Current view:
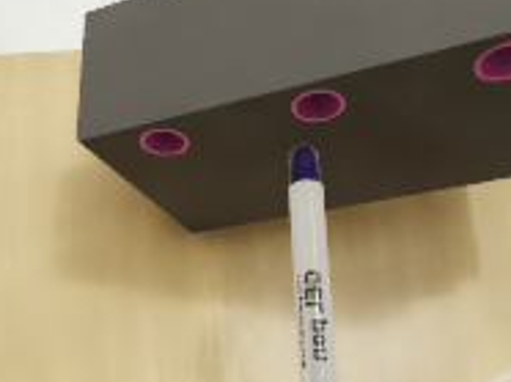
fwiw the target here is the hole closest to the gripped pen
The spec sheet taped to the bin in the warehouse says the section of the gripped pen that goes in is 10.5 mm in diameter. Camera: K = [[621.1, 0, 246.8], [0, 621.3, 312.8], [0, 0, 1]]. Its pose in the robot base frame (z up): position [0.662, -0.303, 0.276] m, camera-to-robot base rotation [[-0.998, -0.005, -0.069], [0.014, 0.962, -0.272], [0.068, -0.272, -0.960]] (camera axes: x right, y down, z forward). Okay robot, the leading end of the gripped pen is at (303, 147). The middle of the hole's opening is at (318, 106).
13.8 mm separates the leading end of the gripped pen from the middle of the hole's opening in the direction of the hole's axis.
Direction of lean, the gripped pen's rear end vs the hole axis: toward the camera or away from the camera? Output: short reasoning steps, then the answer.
If it were straight, the gripped pen would be seen about 60° from end-on
It's seen about 58° from end-on
Its rear end leans 60 - 58 = 2° toward the camera, so its leading end points away from the camera
Answer: Toward

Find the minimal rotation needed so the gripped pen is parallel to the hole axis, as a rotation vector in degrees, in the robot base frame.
[-2, 0, 0]

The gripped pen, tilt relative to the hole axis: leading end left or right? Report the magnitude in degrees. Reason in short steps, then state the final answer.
Leading end at (303, 147)
50 mm back along its center line: (312, 297)
If it were straight, that would be at (309, 299)
The difference has a component of 2.5 px right
At about 3.43 px/mm, that's 2.5 / 3.43 = 0.7 mm
Its rear end leans asin(0.7 / 50) = 1° that way, so its leading end points left
Answer: Left, 1°

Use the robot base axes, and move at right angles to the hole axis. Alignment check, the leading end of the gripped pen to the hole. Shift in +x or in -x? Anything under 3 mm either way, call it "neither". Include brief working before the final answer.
Move right ≈ 5.3 mm, along [-0.98, 0.00, 0.19]
Move away from the camera ≈ -1.0 mm, along [-0.19, 0.00, -0.98]
x: 5.3 × -0.98 + -1.0 × -0.19 = -5.0 mm
Answer: -x

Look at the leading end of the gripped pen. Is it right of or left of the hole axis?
Left

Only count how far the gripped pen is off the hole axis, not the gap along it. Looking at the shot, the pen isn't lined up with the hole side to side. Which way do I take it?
Right

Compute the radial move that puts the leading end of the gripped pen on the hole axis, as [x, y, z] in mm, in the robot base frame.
[-5.0, 0.0, 2.0]

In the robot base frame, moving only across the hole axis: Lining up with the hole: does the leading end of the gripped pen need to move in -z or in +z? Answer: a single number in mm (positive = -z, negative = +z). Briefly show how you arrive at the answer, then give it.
Move right ≈ 5.3 mm, along [-0.98, 0.00, 0.19]
Move away from the camera ≈ -1.0 mm, along [-0.19, 0.00, -0.98]
z: 5.3 × 0.19 + -1.0 × -0.98 = 2.0 mm
Answer: -2.0

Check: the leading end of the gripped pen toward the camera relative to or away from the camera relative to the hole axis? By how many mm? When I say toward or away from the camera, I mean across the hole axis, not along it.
Away, 1.0 mm

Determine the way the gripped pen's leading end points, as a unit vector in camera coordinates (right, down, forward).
[-0.02, -0.95, 0.30]

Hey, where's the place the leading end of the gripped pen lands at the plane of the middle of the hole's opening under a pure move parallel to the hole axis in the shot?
(301, 109)

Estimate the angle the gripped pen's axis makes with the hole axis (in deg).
2°
